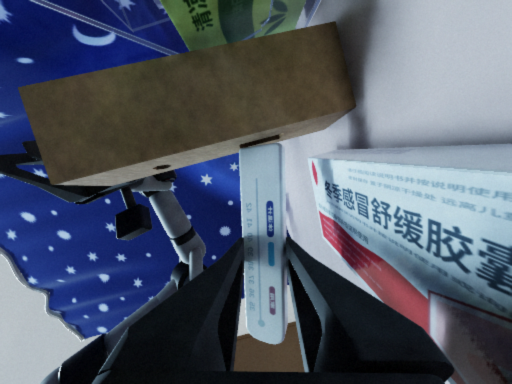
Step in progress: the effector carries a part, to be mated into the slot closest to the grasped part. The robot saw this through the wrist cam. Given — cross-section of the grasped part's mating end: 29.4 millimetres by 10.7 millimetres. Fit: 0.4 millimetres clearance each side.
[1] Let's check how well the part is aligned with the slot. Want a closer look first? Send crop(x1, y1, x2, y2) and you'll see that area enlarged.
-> crop(170, 70, 400, 300)
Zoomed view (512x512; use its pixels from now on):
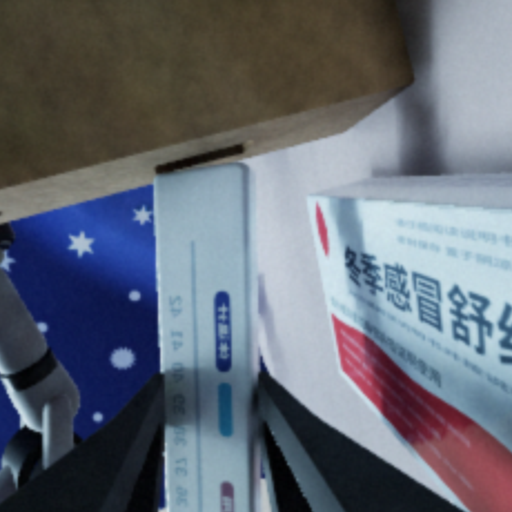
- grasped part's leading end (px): (204, 167)
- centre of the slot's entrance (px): (202, 159)
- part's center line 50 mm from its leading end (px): (209, 334)
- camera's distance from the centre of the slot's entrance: 11.0 cm
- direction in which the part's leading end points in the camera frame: [-0.04, -0.99, -0.11]
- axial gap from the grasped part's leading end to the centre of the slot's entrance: 3.5 mm
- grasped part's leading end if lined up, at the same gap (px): (205, 170)
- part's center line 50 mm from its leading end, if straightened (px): (249, 330)
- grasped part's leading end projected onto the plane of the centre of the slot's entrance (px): (201, 156)
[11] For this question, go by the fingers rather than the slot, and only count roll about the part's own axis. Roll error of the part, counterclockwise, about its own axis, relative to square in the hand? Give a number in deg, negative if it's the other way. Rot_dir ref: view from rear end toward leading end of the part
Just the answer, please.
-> +20.6
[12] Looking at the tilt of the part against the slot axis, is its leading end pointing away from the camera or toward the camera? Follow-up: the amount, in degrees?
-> toward, 2.2°
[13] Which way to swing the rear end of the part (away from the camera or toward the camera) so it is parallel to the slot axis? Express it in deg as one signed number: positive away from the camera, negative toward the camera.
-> -2.2
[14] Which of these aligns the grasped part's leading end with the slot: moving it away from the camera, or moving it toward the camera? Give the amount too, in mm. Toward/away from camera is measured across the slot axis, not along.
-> Can't tell exactly from this view: somewhere between 6.0 mm toward and 6.0 mm away. A closer look or another angle would help.
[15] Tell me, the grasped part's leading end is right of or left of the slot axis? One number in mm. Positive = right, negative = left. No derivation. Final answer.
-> -0.2
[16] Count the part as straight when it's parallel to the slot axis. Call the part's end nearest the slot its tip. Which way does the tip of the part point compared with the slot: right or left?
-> Right
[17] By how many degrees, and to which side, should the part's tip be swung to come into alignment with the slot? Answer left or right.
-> 14.0 degrees, left
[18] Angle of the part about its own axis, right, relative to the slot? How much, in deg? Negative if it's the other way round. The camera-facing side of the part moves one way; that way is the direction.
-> -27.9
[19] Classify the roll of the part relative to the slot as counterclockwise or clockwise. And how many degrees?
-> counterclockwise, 27.9°
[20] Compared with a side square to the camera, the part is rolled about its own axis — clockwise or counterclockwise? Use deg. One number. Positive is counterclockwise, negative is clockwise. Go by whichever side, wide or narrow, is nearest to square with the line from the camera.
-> +19.8
